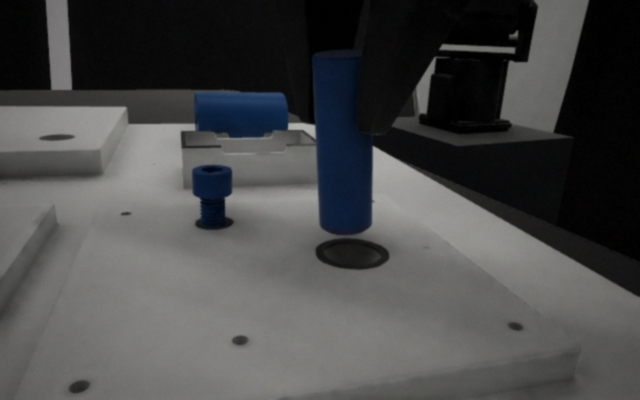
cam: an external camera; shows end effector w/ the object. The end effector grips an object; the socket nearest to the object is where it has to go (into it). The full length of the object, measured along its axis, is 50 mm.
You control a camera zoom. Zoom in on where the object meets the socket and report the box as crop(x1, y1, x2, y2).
crop(170, 0, 500, 330)
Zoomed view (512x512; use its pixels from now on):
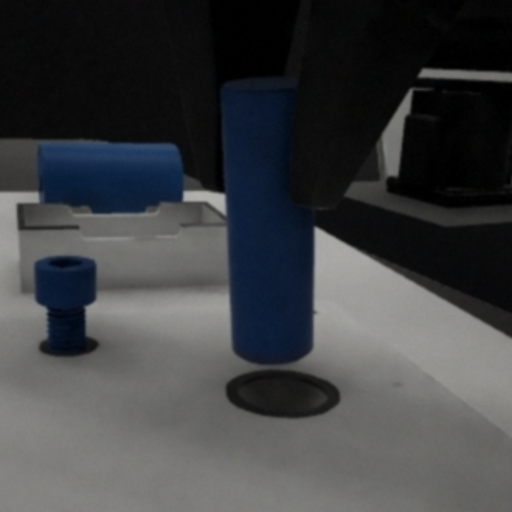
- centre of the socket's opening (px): [282, 391]
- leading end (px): [272, 346]
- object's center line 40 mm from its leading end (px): [267, 141]
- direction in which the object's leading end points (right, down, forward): [0.04, 0.91, 0.41]
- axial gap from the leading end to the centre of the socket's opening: 7.1 mm
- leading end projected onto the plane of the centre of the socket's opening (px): [270, 380]
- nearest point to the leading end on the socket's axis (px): [285, 357]
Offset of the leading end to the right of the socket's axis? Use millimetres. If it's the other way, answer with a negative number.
-2.5
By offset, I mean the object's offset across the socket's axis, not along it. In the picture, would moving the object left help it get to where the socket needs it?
No
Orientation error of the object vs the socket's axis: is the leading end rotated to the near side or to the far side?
far side
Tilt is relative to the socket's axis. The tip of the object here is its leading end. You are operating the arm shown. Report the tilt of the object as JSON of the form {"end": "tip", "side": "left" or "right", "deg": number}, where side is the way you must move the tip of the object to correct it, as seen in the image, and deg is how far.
{"end": "tip", "side": "left", "deg": 4}
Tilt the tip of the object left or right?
Left
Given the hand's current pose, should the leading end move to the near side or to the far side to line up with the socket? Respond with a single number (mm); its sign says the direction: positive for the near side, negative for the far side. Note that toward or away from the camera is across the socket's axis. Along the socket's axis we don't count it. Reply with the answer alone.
+5.2
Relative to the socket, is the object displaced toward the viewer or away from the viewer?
Away from the viewer
